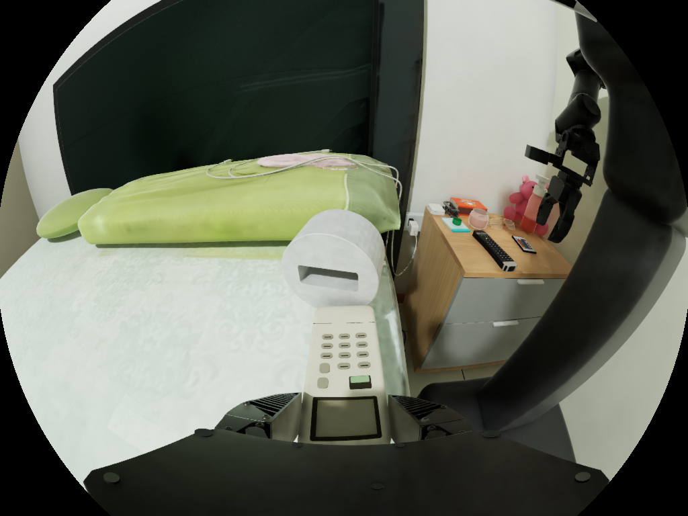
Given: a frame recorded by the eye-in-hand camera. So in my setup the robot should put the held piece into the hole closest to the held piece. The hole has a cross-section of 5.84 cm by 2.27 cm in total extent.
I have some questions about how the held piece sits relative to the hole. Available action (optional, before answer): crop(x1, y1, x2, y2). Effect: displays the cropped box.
crop(210, 210, 500, 500)
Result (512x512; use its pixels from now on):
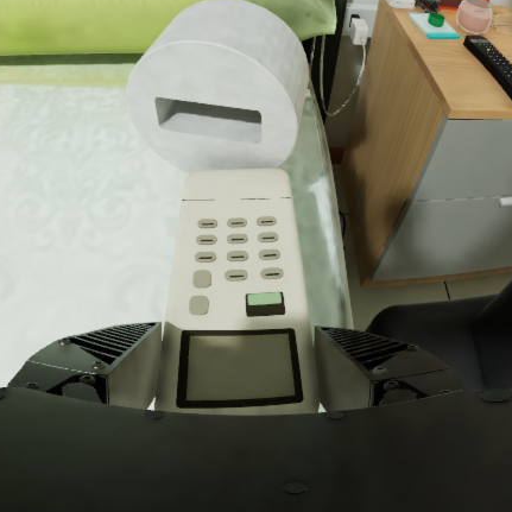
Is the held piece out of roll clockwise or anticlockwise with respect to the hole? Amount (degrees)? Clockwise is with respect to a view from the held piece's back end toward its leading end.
1° anticlockwise
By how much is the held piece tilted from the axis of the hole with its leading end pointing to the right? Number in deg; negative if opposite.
-11
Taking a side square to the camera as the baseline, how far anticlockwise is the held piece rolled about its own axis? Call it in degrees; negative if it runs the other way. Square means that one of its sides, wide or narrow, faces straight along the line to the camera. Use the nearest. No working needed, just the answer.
+2
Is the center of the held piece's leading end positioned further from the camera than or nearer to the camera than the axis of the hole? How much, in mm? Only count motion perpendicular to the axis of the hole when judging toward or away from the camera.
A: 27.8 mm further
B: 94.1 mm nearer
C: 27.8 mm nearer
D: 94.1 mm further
A
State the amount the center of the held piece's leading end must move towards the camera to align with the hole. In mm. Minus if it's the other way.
+27.8
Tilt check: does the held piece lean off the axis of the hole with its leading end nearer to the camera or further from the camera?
Further
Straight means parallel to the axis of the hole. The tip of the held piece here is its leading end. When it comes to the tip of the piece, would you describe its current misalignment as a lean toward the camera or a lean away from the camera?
Away
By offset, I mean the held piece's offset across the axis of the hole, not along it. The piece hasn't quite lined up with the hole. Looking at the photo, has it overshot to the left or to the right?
It has overshot to the right.
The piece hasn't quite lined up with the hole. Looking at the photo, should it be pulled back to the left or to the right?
It should be pulled back to the left.
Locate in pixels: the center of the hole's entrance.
x=207, y=120
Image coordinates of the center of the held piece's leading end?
x=237, y=181
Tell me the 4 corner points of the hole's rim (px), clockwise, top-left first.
x=153, y=96, x=261, y=111, x=261, y=144, x=159, y=128
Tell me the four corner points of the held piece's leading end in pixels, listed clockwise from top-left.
x=191, y=168, x=281, y=165, x=280, y=192, x=195, y=195
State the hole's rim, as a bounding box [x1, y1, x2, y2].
[153, 96, 261, 144]
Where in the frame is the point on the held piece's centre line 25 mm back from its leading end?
x=237, y=211
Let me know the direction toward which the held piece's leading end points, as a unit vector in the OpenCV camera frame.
[0.00, -0.45, 0.89]
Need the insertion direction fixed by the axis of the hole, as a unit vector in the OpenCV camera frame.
[0.25, -0.56, 0.79]
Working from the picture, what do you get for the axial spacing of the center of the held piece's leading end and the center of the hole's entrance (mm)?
7.4
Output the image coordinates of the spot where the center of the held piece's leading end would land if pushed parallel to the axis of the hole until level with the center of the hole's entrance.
x=240, y=171
